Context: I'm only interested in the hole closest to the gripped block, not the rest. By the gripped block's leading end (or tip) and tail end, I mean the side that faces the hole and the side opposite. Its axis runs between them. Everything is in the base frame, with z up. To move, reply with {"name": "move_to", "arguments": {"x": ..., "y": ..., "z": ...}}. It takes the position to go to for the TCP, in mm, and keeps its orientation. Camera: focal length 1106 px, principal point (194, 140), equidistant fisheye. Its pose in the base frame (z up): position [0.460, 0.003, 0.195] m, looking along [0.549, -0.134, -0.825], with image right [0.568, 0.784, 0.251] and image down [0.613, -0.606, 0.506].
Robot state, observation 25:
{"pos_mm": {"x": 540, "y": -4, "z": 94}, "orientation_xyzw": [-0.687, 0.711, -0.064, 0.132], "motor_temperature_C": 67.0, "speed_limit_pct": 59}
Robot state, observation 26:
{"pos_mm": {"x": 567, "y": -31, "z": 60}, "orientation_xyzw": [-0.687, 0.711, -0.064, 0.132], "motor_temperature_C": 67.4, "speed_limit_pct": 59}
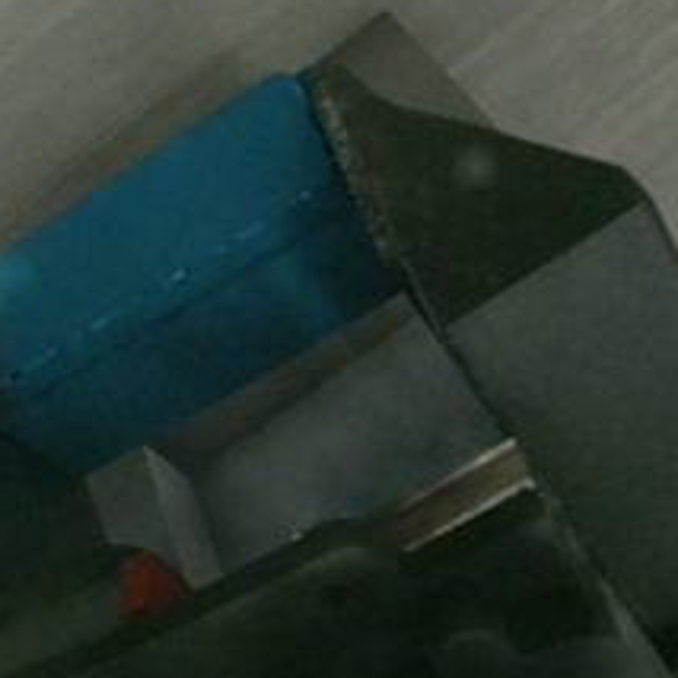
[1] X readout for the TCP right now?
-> 567
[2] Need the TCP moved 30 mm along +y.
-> {"name": "move_to", "arguments": {"x": 567, "y": -1, "z": 60}}
